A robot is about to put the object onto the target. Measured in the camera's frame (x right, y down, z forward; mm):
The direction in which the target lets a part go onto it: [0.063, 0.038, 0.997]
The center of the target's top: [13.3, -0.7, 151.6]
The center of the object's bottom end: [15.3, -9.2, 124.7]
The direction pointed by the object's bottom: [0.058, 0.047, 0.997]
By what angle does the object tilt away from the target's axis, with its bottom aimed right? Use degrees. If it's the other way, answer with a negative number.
-0.3
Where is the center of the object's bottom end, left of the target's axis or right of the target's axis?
right
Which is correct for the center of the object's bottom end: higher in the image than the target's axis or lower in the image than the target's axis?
higher
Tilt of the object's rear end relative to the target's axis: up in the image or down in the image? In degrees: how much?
up, 0.5°
